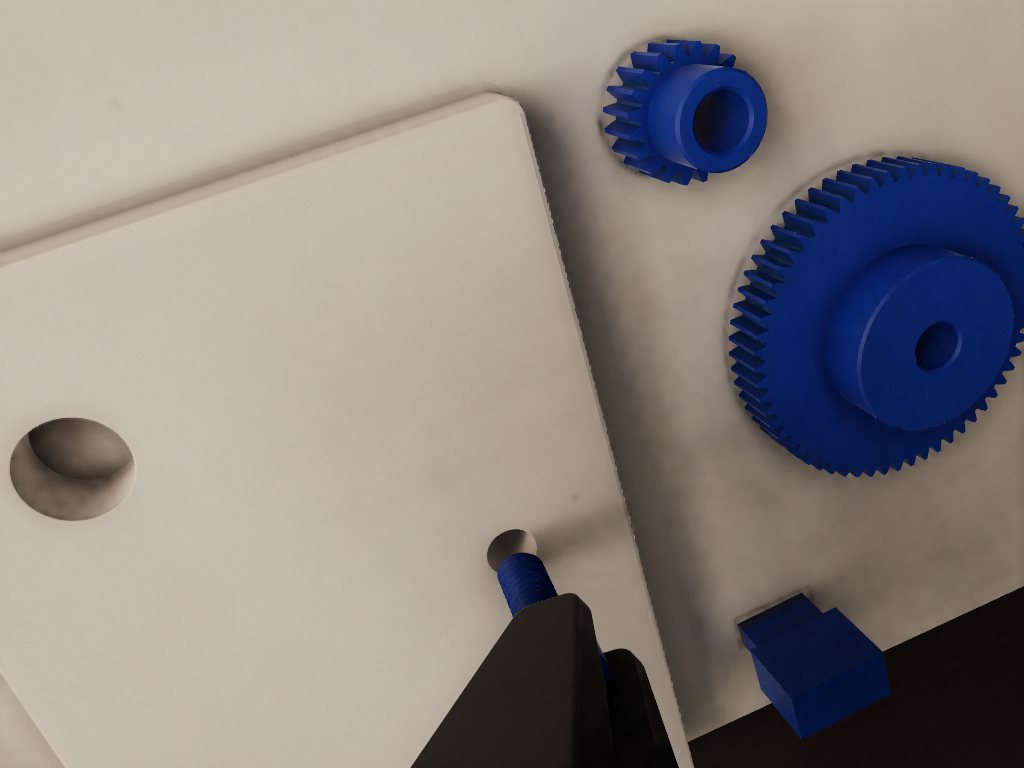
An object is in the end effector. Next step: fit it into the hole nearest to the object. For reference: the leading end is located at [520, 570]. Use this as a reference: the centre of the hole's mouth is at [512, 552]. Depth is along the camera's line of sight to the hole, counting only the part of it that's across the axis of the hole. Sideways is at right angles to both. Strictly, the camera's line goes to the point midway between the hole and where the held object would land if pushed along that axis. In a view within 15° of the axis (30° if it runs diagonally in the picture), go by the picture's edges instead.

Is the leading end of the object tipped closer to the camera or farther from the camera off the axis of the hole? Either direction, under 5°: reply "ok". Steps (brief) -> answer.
Leading end at [520, 570]
10 mm back along its center line: [535, 606]
If it were straight, that would be at [537, 603]
The difference has a component of 1.7 px farther from the camera
At about 4.86 px/mm, that's 1.7 / 4.86 = 0.3 mm
Its rear end leans asin(0.3 / 10) = 2° that way, so its leading end points closer to the camera
Answer: ok
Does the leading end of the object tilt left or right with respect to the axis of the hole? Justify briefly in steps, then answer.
Leading end at [520, 570]
10 mm back along its center line: [535, 606]
If it were straight, that would be at [537, 603]
The difference has a component of 3.5 px left
At about 6.12 px/mm, that's 3.5 / 6.12 = 0.6 mm
Its rear end leans asin(0.6 / 10) = 3° that way, so its leading end points right
Answer: right
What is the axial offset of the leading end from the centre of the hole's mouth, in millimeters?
5.1
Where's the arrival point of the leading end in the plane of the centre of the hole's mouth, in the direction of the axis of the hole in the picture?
[511, 555]
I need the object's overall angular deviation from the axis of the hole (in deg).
4
